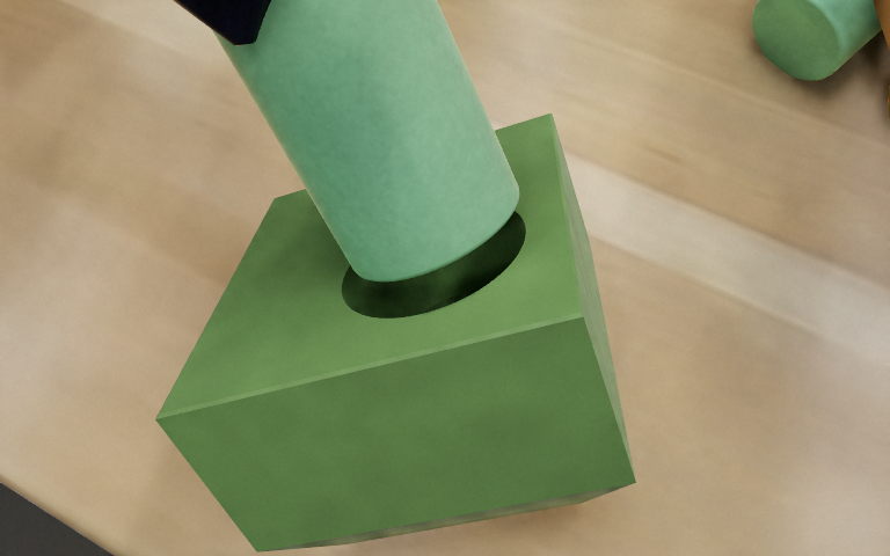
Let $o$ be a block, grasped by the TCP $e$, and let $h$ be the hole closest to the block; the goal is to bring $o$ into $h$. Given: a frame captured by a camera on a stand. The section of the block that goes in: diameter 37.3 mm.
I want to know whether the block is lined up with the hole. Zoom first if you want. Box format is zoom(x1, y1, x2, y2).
zoom(190, 0, 690, 500)
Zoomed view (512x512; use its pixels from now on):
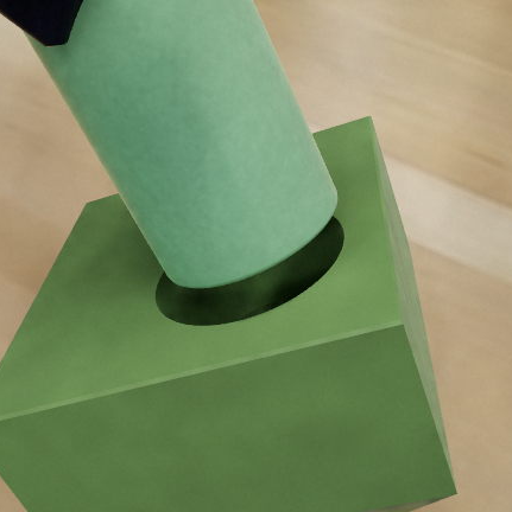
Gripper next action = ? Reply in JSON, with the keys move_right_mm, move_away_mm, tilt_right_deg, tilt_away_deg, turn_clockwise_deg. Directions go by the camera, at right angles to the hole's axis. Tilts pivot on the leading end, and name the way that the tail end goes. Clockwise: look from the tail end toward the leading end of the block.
{"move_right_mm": -3.0, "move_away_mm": -0.8, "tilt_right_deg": 4, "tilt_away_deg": -3, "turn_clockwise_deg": 0}
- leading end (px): [251, 233]
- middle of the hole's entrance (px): [247, 261]
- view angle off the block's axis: 66 degrees
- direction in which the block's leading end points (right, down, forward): [0.42, 0.79, 0.46]
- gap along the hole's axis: 5.0 mm
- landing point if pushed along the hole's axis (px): [260, 254]
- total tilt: 5 degrees
